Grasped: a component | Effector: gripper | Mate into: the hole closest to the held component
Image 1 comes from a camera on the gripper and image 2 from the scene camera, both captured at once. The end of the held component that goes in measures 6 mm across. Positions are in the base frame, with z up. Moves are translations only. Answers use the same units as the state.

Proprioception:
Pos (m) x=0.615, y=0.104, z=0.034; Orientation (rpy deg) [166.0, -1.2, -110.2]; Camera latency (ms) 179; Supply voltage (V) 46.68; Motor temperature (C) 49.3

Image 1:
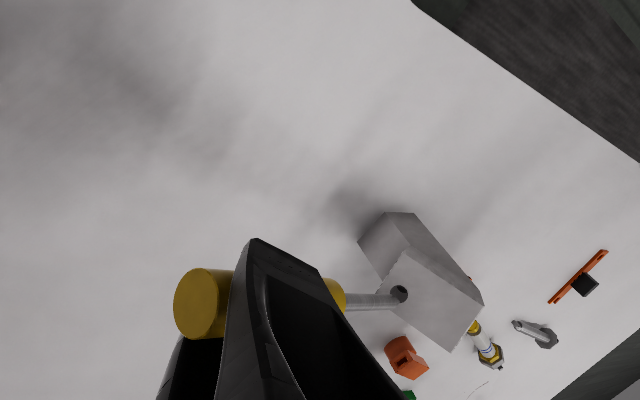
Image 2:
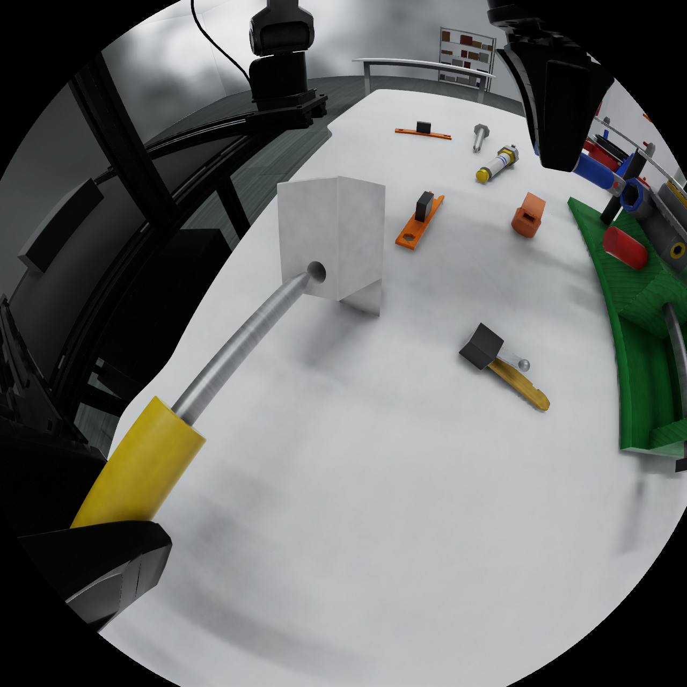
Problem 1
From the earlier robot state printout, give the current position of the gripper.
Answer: x=0.615, y=0.104, z=0.034
